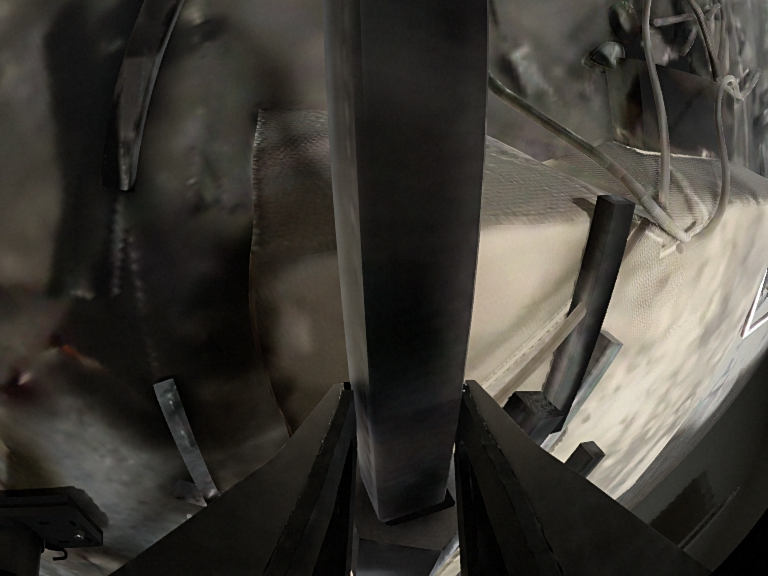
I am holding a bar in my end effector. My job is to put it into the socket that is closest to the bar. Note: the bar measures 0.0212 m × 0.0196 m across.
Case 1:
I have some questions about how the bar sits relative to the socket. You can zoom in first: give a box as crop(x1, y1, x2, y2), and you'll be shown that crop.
crop(250, 276, 550, 576)
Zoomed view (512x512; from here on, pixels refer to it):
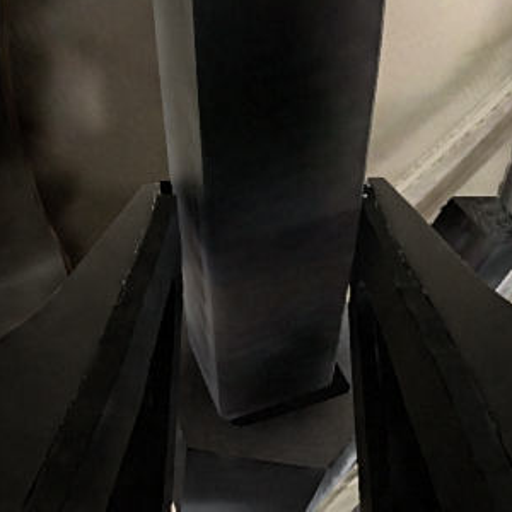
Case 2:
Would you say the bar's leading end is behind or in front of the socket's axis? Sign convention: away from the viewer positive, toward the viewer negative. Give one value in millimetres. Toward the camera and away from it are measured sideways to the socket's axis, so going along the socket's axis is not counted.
-1
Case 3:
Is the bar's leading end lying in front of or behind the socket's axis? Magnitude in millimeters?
In front, 1 mm
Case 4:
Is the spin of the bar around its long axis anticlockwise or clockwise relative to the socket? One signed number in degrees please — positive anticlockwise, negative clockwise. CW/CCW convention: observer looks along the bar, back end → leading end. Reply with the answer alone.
-0.6
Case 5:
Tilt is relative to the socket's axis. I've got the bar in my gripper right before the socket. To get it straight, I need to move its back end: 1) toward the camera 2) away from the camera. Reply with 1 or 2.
2
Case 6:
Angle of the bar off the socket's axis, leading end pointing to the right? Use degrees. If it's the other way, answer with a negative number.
+5.6
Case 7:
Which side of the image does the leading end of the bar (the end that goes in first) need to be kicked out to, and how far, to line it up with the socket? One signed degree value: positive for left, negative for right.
5.6°
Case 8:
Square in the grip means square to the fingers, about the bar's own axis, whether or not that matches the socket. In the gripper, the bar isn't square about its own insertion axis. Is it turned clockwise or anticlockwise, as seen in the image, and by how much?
anticlockwise, 21.4°
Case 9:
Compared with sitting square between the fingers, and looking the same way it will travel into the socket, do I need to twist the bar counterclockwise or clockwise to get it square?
clockwise
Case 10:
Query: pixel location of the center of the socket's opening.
(272, 364)
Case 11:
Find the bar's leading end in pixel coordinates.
(259, 360)
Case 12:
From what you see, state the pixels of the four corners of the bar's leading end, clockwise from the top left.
(187, 336), (291, 304), (334, 383), (222, 422)
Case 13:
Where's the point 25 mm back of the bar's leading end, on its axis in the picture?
(260, 279)
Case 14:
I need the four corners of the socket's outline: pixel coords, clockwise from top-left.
(194, 334), (304, 306), (353, 391), (234, 429)
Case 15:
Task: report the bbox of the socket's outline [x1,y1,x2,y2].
[194, 306, 353, 429]
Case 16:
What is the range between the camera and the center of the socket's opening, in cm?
13.1 cm
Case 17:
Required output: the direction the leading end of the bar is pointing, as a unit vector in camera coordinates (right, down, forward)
[0.02, 0.86, 0.50]
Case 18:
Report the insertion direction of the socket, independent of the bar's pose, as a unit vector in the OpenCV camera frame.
[-0.08, 0.87, 0.49]
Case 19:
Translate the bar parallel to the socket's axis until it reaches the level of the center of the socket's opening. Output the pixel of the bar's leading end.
(258, 365)
